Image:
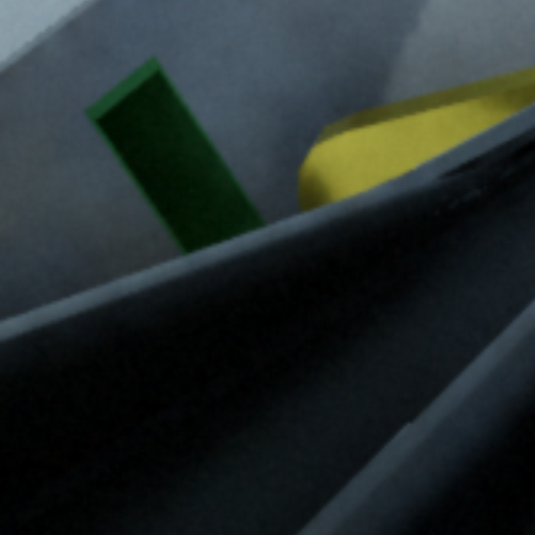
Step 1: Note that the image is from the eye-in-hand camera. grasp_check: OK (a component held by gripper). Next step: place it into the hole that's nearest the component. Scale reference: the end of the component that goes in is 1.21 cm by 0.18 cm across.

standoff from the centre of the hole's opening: 4 mm
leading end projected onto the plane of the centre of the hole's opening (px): [276, 223]
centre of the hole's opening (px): [198, 198]
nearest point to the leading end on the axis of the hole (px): [237, 196]
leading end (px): [315, 222]
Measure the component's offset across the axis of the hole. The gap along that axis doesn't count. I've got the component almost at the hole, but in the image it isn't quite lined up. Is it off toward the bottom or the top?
bottom
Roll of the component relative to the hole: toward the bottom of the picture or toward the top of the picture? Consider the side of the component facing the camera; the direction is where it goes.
down
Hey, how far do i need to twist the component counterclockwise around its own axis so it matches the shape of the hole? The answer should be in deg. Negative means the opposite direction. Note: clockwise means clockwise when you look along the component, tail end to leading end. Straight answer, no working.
-3
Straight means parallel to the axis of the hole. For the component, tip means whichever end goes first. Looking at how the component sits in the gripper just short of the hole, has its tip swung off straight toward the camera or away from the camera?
Its tip has swung 22° toward the camera.
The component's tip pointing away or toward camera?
toward
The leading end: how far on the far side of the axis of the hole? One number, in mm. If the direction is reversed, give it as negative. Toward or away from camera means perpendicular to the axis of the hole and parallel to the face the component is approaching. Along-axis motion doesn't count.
5
